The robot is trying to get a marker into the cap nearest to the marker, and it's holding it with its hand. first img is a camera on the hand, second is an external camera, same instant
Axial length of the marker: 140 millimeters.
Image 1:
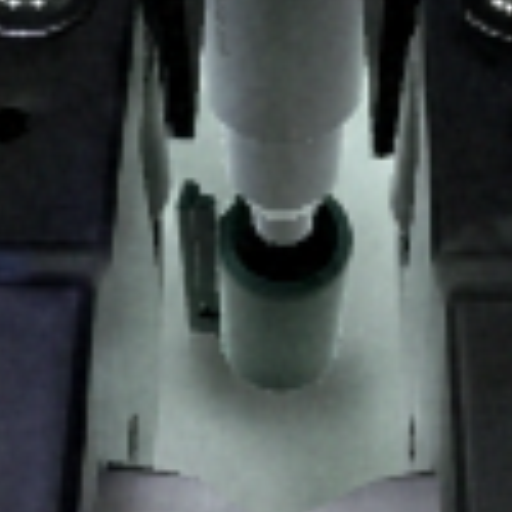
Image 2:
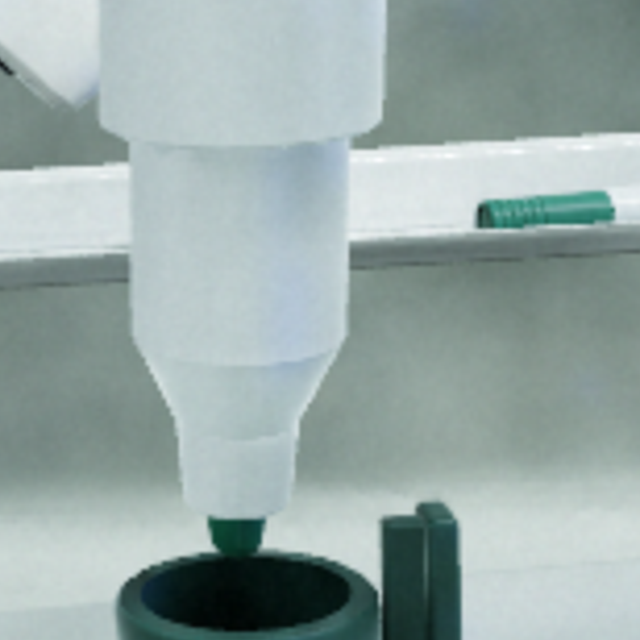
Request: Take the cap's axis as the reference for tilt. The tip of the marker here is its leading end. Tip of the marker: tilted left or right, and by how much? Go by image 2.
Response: Left by 2°
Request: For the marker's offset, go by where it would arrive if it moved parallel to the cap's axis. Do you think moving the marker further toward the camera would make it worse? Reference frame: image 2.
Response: No
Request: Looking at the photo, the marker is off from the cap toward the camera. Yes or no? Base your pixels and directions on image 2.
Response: No
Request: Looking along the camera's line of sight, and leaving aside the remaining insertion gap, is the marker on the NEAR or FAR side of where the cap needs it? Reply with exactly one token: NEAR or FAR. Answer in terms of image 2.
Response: FAR
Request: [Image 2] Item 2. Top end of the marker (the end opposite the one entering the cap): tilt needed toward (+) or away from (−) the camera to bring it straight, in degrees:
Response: -5°
